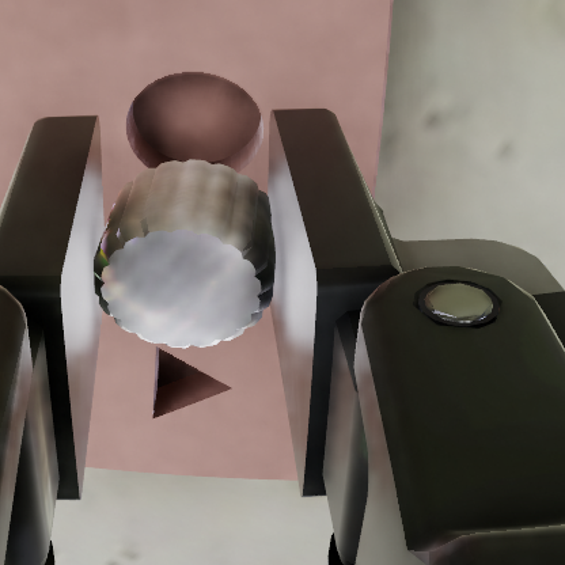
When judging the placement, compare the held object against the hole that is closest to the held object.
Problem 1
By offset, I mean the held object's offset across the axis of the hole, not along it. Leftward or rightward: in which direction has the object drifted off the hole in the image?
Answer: Rightward
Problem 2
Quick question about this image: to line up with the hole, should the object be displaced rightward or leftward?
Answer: It should be displaced leftward.
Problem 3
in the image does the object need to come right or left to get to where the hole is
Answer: left
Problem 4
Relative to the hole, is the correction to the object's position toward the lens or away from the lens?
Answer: Toward the lens
